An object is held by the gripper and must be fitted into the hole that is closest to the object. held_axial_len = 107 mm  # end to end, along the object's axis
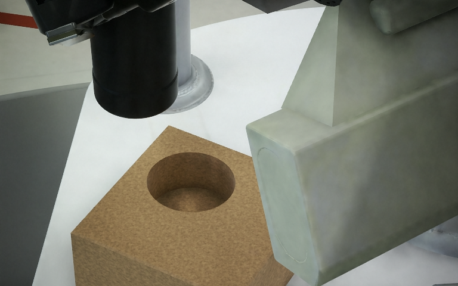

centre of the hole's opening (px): (191, 181)
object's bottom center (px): (136, 94)
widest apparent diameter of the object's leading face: 83 px
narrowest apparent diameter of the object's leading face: 52 px
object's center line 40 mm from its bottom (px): (131, 10)
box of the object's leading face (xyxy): [94, 68, 177, 121]
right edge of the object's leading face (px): (178, 92)
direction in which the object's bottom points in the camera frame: [0.00, 0.74, 0.67]
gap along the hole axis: 34.5 mm
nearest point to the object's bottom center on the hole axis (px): (190, 115)
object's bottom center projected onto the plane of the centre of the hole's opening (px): (139, 160)
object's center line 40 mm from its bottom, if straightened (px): (132, 10)
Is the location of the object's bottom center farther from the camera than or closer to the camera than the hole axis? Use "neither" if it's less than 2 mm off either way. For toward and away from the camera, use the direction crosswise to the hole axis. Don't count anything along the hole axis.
farther
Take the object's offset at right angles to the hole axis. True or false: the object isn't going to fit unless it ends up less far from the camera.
True
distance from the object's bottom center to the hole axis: 24.2 mm
